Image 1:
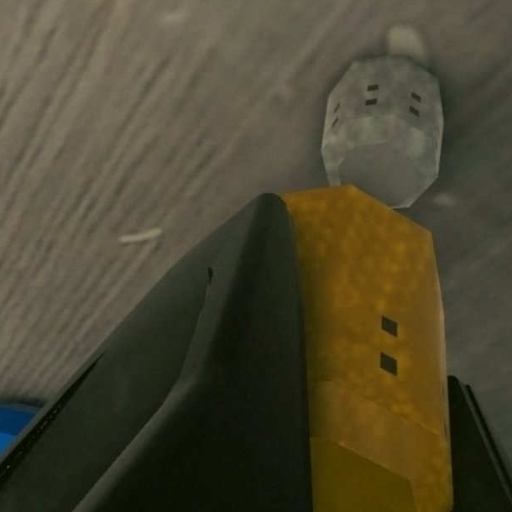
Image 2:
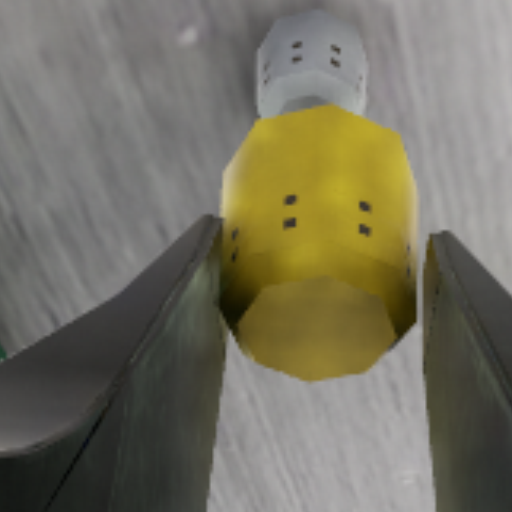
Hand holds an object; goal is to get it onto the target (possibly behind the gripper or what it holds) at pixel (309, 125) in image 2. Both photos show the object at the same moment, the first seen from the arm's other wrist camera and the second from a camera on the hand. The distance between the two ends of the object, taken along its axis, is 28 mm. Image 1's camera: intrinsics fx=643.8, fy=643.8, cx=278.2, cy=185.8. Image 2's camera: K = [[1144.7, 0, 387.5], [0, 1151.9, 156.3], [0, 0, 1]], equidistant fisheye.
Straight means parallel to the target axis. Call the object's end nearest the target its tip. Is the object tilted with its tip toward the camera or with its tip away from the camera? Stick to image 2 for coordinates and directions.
It's tilted 4° with its tip toward the camera.

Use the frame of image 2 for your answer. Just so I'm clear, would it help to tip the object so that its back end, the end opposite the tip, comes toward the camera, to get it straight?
Yes

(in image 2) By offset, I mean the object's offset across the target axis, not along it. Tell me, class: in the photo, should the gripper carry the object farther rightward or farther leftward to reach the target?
It should carry it farther leftward.

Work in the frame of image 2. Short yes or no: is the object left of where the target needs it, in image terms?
No

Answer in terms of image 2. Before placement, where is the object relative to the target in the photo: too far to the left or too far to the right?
It's too far to the right.

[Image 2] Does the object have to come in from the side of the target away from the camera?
No

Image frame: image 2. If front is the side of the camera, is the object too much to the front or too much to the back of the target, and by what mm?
Too much to the front, 4 mm.
